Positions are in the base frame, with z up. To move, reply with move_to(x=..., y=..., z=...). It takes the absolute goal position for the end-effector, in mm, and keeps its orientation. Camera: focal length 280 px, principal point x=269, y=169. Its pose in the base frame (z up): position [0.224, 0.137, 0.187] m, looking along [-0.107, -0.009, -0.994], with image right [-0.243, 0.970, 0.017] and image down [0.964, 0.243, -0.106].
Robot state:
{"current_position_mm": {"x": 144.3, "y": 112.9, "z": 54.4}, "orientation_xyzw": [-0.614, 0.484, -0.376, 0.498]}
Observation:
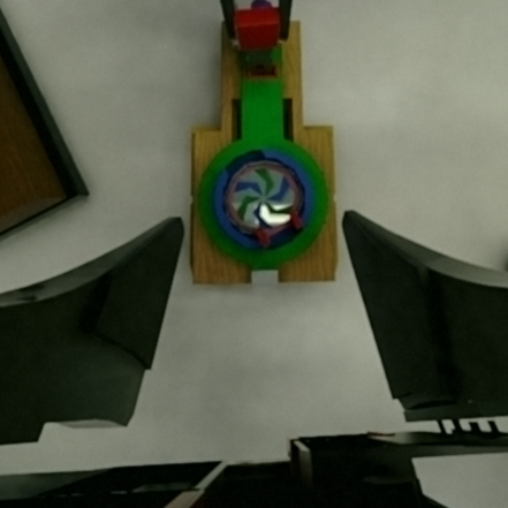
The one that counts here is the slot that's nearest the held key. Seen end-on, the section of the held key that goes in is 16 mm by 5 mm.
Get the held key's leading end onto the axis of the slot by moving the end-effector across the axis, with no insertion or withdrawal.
move_to(x=144.1, y=113.8, z=54.4)
